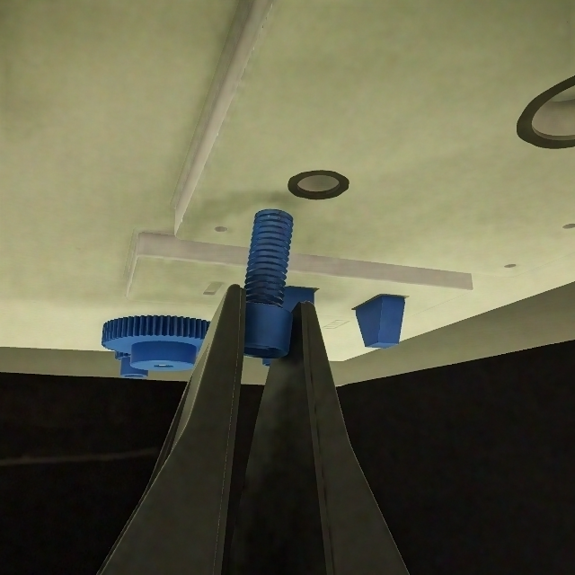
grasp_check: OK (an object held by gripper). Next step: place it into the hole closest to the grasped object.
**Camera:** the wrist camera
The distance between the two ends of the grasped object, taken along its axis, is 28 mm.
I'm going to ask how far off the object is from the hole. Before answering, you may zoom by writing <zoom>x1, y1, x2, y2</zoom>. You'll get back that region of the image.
<zoom>130, 130, 410, 410</zoom>
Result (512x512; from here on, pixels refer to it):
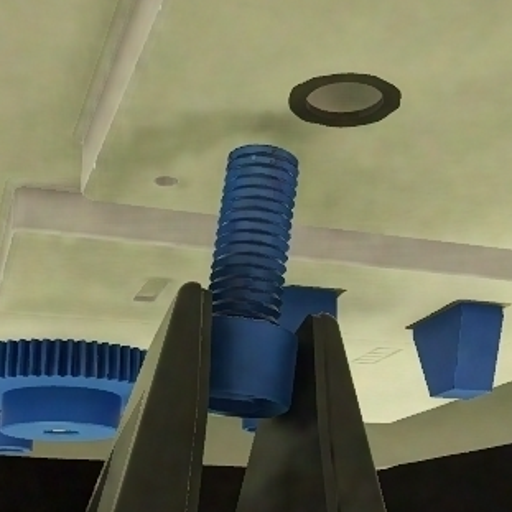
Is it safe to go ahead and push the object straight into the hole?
Not yet. Tilt the object's back end 7 degrees to the right, pivoting on its leading end. Move the object 9 mm to the right and 2 mm nearer to the camera. Then slide it straight in.
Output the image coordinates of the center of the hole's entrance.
(344, 101)
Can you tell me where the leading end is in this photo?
(264, 160)
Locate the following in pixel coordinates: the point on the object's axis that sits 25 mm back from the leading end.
(236, 374)
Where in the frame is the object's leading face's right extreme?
(300, 163)
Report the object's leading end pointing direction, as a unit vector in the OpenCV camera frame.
[0.11, -0.94, 0.31]
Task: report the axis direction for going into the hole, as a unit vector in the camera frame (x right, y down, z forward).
[-0.02, -0.96, 0.29]
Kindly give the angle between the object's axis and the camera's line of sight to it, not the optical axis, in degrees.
64 degrees
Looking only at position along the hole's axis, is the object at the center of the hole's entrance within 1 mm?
No
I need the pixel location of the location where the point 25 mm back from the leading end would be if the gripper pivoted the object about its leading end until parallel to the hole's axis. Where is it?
(266, 377)
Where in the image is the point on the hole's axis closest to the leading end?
(346, 150)
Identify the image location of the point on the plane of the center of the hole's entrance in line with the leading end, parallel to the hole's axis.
(263, 112)
